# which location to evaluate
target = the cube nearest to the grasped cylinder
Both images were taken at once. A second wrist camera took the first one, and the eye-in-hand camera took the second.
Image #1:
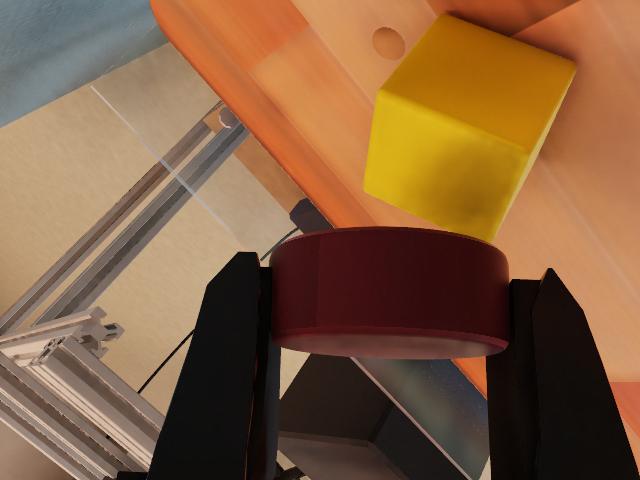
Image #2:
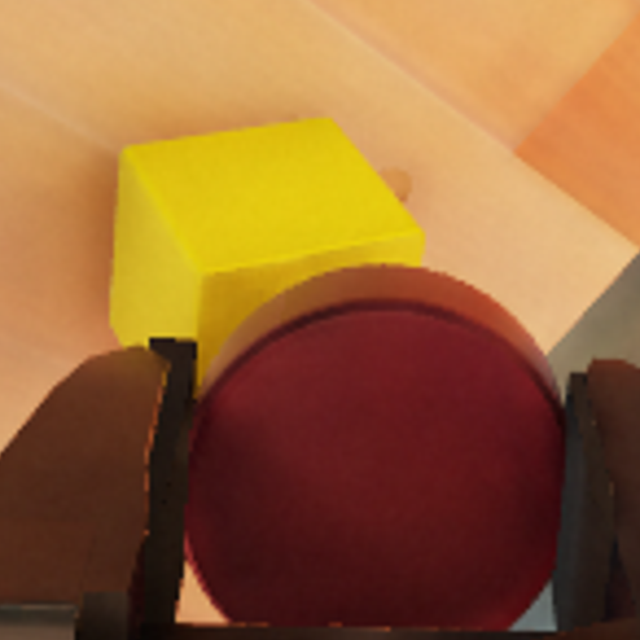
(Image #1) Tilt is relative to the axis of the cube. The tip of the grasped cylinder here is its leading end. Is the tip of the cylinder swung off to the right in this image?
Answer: No.

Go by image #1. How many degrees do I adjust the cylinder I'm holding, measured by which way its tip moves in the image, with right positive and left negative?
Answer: 31°

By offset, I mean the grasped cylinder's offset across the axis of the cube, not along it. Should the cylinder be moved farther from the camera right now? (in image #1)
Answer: No

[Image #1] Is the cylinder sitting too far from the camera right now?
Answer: Yes

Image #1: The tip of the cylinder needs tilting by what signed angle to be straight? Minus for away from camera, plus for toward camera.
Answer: -17°

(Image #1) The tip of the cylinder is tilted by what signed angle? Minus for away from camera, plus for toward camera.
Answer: +17°

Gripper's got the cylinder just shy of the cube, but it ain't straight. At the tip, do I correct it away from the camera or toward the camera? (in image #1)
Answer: Away
